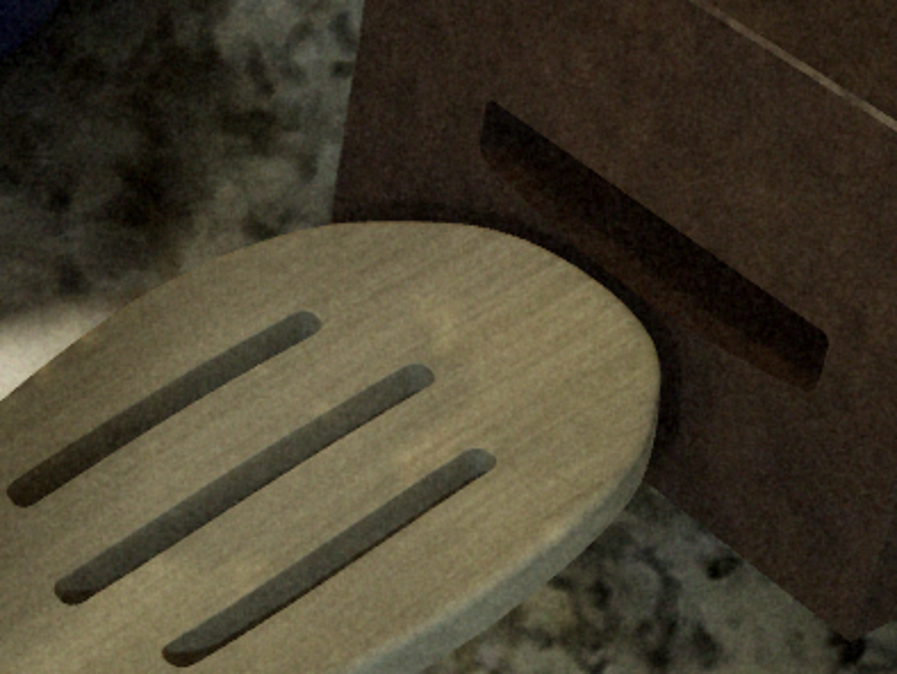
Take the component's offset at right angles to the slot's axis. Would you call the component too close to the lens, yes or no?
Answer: No

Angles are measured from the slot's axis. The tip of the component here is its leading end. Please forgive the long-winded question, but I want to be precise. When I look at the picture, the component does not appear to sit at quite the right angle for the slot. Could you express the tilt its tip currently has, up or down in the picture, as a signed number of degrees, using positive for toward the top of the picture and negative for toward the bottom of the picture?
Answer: +10°

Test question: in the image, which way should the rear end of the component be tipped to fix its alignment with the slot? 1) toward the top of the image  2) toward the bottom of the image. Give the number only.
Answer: 1

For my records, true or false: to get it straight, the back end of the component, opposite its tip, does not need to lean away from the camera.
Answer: True

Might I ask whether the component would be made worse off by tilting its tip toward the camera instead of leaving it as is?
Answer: Yes

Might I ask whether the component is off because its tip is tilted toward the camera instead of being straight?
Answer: Yes

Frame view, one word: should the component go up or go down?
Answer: up
